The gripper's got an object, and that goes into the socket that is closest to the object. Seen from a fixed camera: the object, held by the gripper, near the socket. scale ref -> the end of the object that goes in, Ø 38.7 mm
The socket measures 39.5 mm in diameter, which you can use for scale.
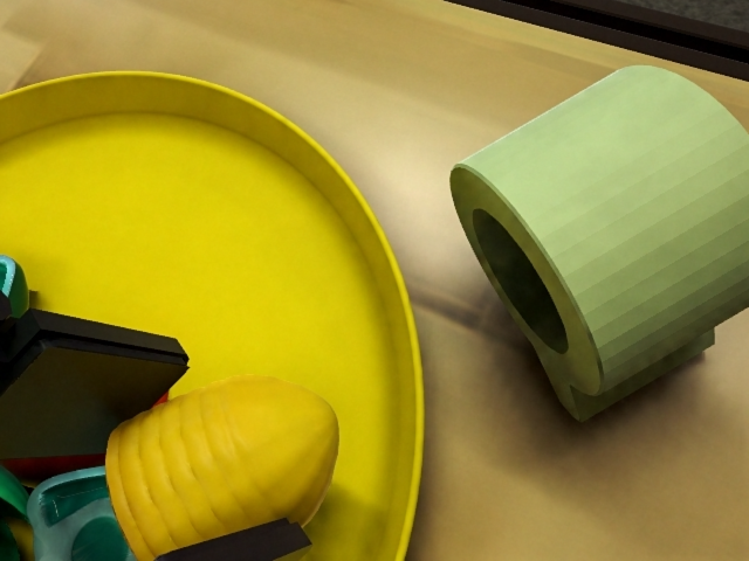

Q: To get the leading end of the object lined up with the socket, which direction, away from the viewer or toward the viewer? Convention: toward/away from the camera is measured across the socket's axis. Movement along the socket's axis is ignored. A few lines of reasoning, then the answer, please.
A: Leading end at (333, 411), socket at (517, 281)
Gap along the axis ≈ 51.4 mm
Pushed straight in, it lands at (533, 294)
Its miss has a component of 7.2 px toward the viewer
Scale that way ≈ 1.01 px/mm
Offset = 7.2 / 1.01 = 7.1 mm
=> Away
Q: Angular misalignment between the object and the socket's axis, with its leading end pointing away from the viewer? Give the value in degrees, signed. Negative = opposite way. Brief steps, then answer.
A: If it were straight, the object would be seen about 99° from end-on
It's seen about 96° from end-on
Its rear end leans 99 - 96 = 3° toward the viewer, so its leading end points away from the viewer
=> 3
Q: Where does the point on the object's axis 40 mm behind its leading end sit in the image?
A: (171, 504)
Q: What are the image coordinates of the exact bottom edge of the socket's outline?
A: (563, 354)
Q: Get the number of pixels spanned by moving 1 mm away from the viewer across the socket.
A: 1.0
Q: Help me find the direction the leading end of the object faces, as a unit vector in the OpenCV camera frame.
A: [0.87, -0.49, 0.06]
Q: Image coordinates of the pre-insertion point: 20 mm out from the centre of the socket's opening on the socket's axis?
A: (443, 324)
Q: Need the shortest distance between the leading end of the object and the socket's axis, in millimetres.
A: 8.4 mm
